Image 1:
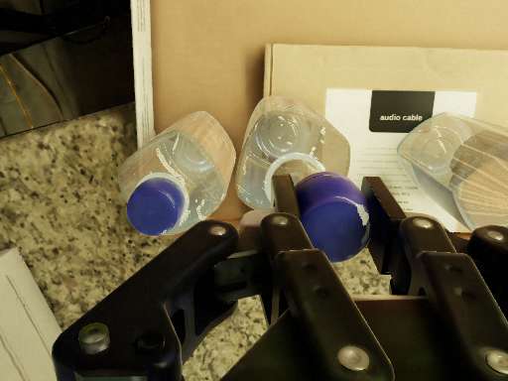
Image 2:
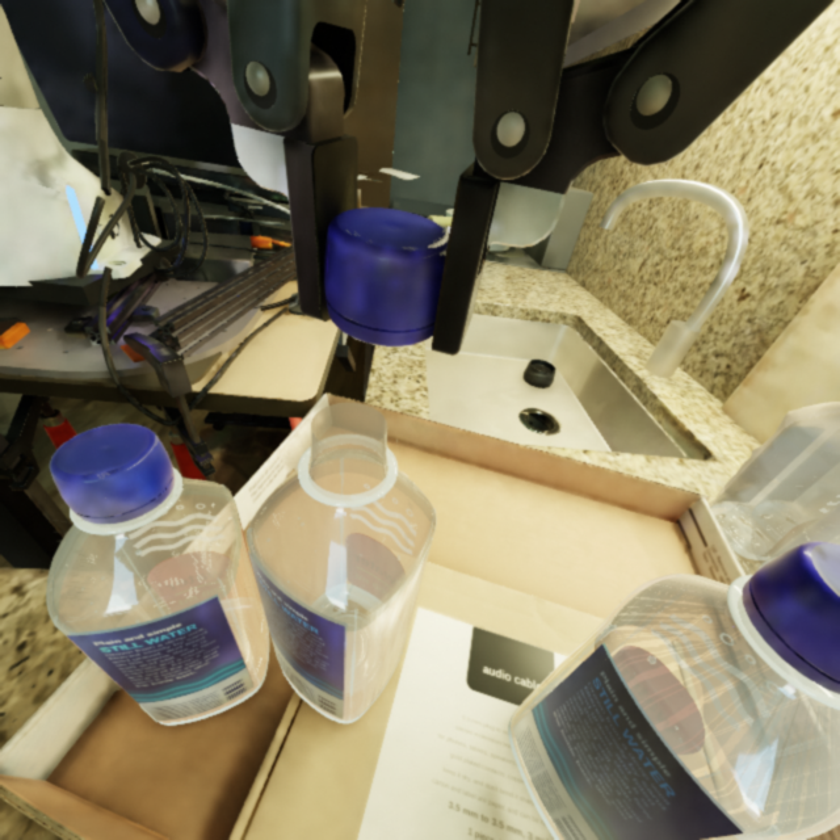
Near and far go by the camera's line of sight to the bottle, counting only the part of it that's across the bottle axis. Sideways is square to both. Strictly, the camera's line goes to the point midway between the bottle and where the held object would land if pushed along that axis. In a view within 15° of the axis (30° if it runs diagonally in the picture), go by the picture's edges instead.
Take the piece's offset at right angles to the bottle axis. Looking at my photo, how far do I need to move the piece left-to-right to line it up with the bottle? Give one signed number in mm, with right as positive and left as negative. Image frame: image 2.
-8.3 mm
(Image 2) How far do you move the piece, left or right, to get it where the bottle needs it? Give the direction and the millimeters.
8.3 mm left
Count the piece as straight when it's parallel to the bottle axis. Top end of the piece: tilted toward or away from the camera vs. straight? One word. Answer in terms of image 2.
toward
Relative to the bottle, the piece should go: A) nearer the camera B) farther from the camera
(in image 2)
A
